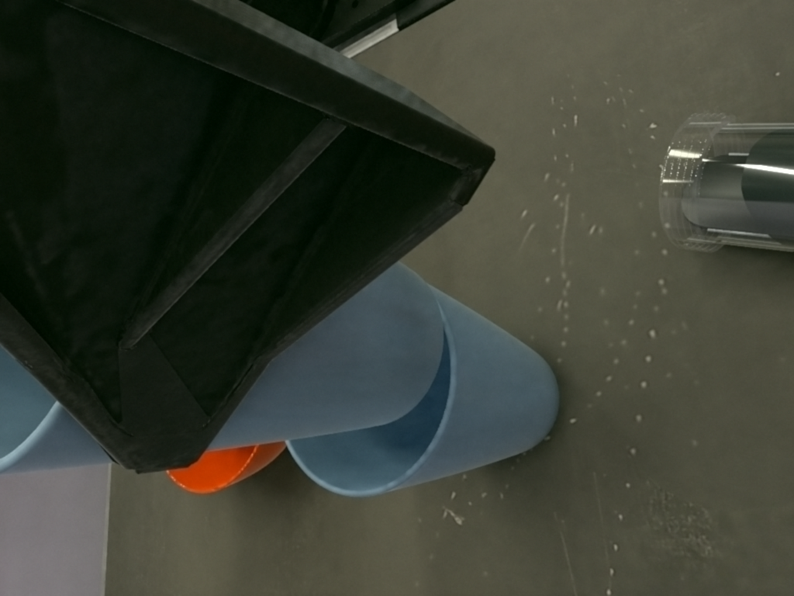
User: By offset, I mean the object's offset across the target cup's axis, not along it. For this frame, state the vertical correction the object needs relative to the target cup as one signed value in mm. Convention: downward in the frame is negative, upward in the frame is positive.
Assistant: -12.6 mm
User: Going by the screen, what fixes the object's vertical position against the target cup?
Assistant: Bring it lower
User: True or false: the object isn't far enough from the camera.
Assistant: True
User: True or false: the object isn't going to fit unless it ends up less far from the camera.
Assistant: False
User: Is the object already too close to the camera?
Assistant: Yes
